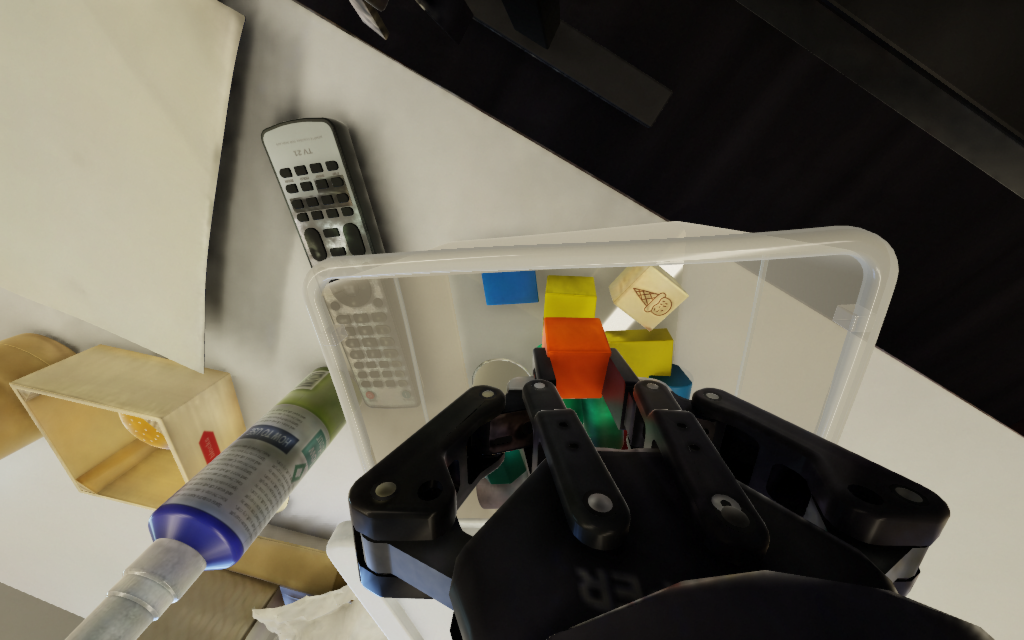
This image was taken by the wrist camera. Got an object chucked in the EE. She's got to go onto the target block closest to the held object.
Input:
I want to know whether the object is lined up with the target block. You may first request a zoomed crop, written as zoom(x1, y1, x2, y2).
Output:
zoom(490, 280, 640, 430)
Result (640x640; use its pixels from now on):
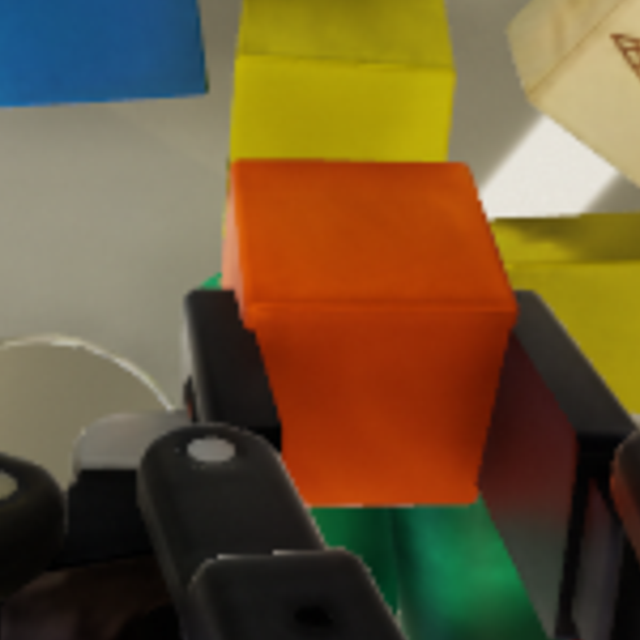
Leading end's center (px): [336, 256]
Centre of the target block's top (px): [336, 160]
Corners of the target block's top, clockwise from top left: [233, 55], [460, 69], [435, 260], [222, 244]
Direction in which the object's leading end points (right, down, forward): [-0.02, -0.56, 0.83]
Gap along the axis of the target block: 27.7 mm
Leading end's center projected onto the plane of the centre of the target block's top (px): [336, 160]
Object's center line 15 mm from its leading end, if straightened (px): [337, 320]
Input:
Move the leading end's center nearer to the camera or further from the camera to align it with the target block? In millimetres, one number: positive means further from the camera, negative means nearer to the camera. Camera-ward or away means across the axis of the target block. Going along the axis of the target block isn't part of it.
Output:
0.0
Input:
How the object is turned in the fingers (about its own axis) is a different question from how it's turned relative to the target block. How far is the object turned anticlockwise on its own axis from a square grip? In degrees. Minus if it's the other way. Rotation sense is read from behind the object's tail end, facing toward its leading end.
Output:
0
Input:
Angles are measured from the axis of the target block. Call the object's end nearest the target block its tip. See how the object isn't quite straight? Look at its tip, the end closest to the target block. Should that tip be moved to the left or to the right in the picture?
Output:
Right
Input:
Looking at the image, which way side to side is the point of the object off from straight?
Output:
Left
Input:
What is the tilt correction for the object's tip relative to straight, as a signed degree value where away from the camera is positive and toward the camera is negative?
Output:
+8°
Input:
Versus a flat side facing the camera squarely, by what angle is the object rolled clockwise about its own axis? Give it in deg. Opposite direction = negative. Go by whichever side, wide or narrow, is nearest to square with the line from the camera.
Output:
17
